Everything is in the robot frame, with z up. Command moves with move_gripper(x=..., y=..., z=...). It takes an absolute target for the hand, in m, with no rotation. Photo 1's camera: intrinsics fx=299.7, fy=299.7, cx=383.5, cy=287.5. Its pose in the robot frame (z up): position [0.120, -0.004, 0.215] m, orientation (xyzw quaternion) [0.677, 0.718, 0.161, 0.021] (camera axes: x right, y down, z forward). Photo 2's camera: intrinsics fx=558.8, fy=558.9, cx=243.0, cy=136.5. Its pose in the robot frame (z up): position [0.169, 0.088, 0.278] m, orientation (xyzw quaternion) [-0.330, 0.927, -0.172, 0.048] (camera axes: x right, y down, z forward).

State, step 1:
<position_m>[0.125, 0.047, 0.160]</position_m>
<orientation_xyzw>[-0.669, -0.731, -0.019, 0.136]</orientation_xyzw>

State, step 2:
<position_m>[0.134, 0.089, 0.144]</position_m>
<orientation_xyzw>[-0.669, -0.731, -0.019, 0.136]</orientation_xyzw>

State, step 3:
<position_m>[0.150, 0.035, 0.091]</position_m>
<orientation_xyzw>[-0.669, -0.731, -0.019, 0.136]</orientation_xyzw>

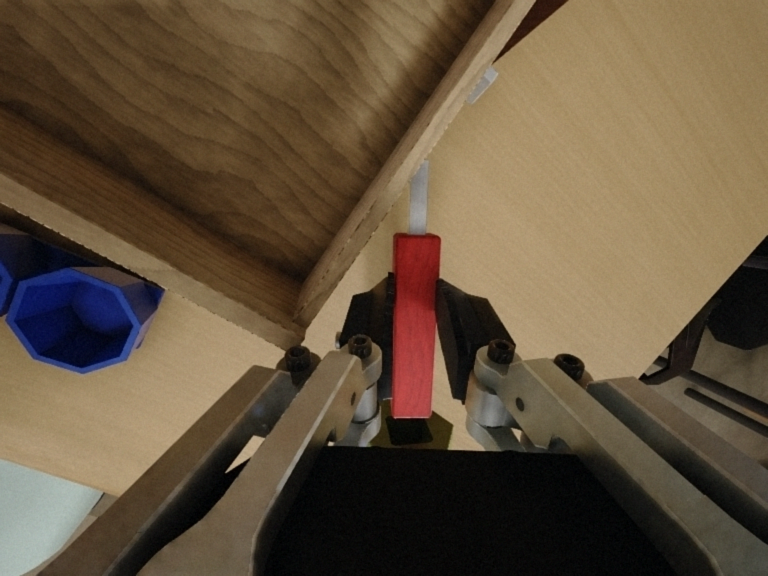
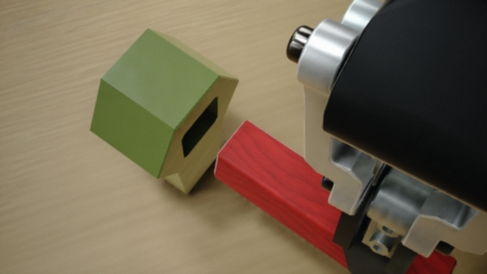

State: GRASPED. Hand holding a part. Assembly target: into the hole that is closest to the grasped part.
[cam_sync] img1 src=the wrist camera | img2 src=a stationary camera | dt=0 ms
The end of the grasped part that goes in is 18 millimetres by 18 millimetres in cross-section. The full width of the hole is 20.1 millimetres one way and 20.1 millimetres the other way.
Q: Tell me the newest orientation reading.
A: [-0.669, -0.731, -0.019, 0.136]
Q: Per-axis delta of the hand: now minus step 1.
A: [0.025, -0.012, -0.069]
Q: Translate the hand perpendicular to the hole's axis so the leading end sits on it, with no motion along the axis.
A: move_gripper(x=0.150, y=0.035, z=0.091)
